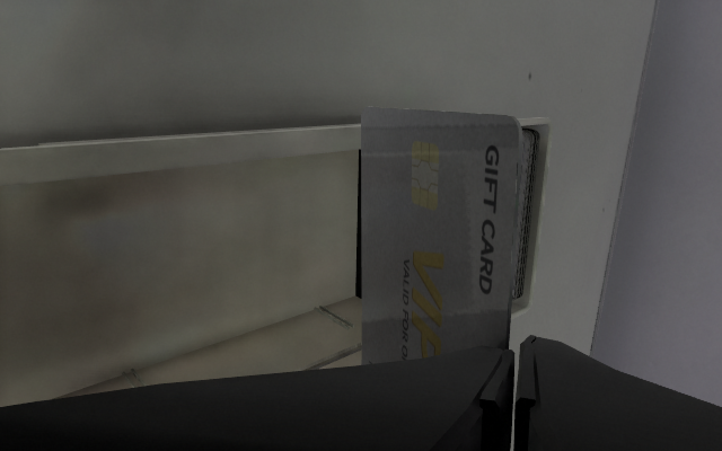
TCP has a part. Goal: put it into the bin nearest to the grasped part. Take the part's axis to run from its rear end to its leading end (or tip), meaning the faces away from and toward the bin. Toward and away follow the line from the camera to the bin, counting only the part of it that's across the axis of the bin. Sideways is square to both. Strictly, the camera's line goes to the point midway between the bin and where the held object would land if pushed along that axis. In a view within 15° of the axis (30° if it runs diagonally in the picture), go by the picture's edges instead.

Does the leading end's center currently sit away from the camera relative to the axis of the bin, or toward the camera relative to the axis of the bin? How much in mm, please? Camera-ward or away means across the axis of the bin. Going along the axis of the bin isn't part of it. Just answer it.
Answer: 25.8 mm toward
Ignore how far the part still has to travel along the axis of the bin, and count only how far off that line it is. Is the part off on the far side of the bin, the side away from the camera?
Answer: No
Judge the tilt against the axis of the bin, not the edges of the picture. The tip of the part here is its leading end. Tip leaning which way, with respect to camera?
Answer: Away from the camera.
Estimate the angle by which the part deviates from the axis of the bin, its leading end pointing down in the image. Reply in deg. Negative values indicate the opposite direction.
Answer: -7
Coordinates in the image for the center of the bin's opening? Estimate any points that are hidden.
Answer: [333, 282]
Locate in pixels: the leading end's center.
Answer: [362, 280]
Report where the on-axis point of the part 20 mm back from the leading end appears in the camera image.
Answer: [402, 307]
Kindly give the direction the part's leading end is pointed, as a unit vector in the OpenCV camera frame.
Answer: [-0.43, -0.22, 0.87]
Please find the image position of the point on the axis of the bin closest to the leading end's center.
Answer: [413, 318]
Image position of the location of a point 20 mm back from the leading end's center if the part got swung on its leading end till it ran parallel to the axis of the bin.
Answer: [422, 305]
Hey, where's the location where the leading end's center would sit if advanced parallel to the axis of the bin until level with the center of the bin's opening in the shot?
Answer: [281, 246]
